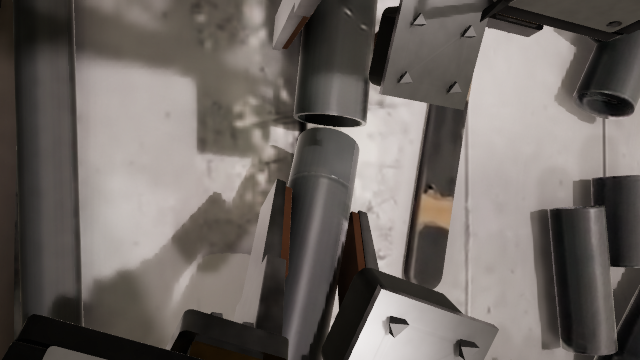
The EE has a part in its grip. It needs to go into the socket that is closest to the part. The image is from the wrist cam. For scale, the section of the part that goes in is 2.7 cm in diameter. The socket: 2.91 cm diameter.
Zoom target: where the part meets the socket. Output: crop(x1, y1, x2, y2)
crop(180, 60, 480, 360)
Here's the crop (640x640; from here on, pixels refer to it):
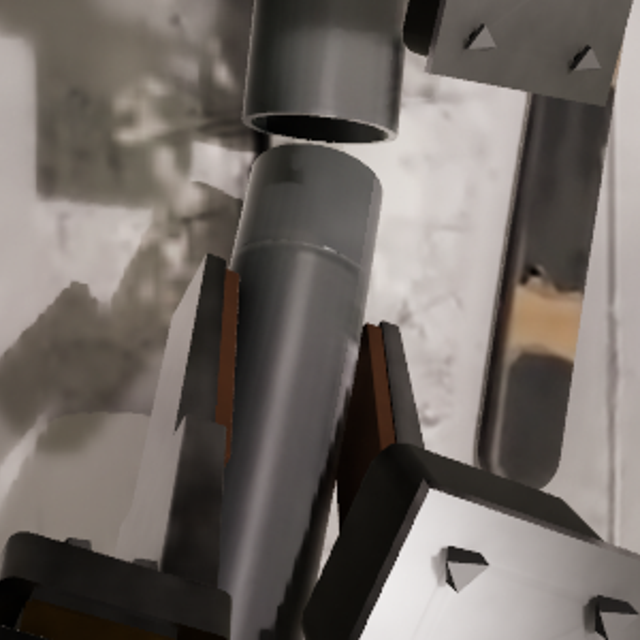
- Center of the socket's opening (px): [319, 127]
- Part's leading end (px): [317, 184]
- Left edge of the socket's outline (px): [250, 120]
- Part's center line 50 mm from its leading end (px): [265, 412]
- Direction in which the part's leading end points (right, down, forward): [0.19, -0.84, 0.50]
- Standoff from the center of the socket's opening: 13.5 mm

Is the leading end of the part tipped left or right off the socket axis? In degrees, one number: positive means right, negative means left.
6

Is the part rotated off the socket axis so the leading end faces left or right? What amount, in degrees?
Right, 6°

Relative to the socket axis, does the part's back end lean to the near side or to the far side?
Near side

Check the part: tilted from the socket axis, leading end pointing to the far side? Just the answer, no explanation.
Yes

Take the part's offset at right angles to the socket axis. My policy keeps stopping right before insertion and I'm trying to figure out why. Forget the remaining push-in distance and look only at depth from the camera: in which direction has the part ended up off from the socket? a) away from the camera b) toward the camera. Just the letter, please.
b
